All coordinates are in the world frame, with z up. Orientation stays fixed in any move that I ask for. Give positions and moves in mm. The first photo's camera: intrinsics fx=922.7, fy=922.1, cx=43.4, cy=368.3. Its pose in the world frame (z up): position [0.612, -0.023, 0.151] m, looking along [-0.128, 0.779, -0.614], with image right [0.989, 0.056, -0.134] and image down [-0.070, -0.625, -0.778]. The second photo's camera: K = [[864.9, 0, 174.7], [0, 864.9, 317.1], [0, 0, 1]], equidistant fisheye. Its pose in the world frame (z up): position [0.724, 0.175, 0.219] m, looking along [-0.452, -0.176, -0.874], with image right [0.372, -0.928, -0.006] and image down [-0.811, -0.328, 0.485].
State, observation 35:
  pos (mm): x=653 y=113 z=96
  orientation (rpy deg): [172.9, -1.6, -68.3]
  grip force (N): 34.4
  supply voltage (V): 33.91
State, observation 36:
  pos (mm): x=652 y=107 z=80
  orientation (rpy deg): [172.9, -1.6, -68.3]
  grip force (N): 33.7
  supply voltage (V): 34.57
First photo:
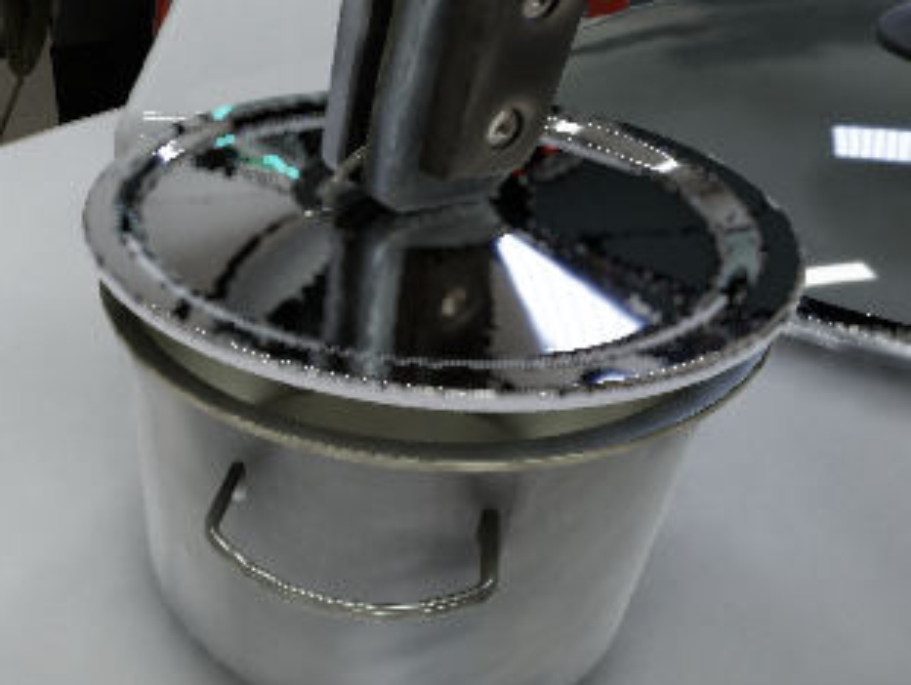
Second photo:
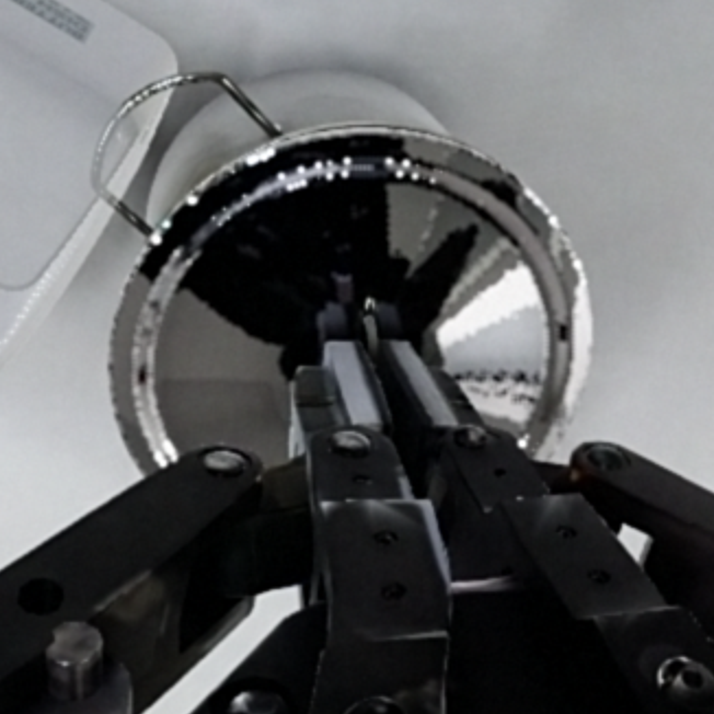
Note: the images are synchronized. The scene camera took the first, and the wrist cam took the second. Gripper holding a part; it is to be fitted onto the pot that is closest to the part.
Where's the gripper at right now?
x=652 y=107 z=80

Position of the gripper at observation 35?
x=653 y=113 z=96

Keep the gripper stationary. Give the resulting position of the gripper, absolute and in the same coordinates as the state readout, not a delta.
x=652 y=107 z=80

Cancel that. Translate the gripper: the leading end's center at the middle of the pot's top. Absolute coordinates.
x=653 y=107 z=74
